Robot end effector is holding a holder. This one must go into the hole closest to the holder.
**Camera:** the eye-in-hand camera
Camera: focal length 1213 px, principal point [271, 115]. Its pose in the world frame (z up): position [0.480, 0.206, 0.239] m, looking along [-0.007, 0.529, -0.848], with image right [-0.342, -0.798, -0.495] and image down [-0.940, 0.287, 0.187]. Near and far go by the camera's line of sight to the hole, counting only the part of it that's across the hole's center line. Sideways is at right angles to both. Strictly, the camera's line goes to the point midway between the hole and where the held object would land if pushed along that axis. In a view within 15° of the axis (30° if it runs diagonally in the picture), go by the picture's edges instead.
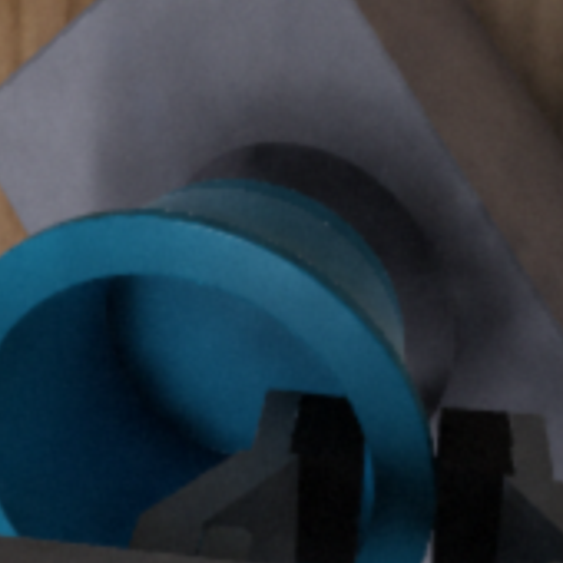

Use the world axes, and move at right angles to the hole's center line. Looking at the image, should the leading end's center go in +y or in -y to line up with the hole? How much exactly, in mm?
5 mm +y

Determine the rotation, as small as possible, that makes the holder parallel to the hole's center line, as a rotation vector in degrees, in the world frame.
[-12, 11, 0]

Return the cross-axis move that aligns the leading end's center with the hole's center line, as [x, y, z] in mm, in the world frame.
[-3.5, 4.5, 0.0]

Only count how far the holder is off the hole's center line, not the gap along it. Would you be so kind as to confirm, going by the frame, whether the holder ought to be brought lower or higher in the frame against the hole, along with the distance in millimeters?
Lower, 2 mm

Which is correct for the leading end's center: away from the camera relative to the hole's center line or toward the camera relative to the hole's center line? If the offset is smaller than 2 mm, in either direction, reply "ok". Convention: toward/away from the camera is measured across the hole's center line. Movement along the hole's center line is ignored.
Toward

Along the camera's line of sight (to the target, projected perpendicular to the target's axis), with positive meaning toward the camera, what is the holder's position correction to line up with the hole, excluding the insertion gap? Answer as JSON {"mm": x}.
{"mm": -5}

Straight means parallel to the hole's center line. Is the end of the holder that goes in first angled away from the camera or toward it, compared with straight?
away

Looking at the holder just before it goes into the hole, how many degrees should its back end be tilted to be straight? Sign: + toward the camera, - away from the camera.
-8°

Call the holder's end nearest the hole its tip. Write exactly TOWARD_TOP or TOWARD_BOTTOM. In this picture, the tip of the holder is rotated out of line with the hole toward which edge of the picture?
TOWARD_TOP

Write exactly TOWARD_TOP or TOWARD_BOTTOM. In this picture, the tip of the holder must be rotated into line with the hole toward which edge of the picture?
TOWARD_BOTTOM

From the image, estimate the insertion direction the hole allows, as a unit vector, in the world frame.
[0.00, 0.00, -1.00]
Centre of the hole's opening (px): [293, 309]
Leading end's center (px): [247, 325]
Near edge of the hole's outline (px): [419, 226]
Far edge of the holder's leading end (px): [141, 402]
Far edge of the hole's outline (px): [185, 380]
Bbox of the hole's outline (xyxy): [154, 142, 453, 469]
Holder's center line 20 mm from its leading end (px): [214, 383]
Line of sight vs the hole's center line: 35°
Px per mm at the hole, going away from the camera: 4.3
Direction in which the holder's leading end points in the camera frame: [0.25, -0.30, 0.92]
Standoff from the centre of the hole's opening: 22 mm
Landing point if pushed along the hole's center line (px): [307, 286]
